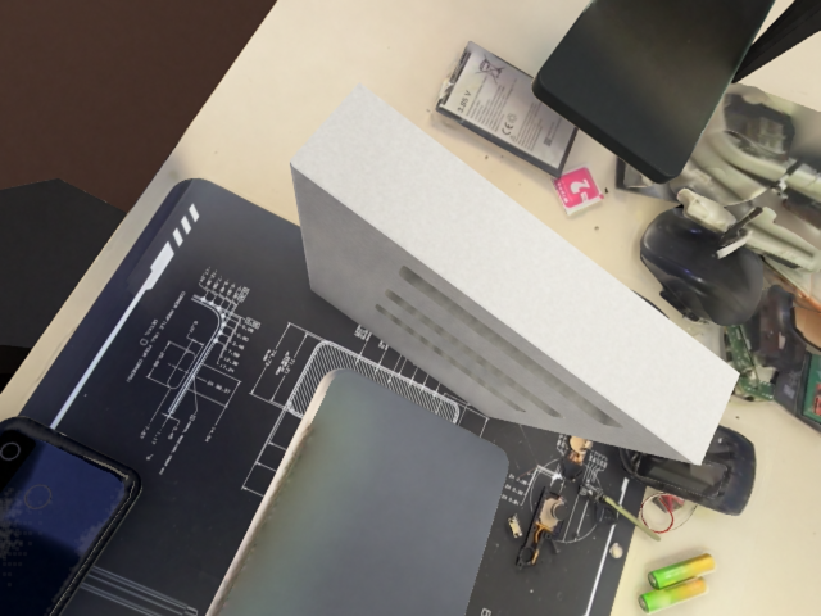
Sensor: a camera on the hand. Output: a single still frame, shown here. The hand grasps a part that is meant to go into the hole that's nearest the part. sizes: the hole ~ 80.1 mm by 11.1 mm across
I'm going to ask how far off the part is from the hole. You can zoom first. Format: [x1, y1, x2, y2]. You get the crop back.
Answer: [180, 146, 650, 616]
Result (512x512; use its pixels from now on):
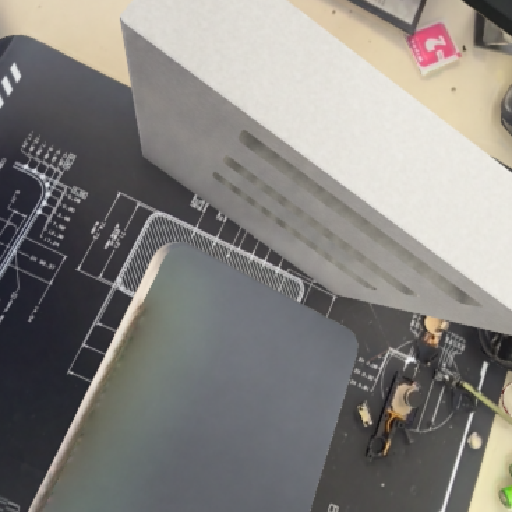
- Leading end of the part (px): (270, 288)
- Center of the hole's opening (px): (319, 228)
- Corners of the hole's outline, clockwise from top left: (226, 154), (421, 297), (403, 294), (221, 161)
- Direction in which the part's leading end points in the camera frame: [0.38, -0.85, 0.35]
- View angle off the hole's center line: 76 degrees
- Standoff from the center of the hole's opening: 26 mm
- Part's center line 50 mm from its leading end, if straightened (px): (177, 434)
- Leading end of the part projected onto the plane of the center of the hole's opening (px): (313, 222)

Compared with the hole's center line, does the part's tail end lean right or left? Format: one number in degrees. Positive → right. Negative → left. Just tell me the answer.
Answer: 11

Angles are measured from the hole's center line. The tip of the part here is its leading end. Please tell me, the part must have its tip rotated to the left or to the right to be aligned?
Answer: To the right.

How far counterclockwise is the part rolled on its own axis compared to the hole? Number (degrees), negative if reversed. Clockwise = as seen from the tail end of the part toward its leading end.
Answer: -15

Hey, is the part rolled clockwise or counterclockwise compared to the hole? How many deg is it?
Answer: Clockwise, 15 degrees

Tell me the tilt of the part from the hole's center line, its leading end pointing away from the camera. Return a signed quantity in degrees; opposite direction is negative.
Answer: 4
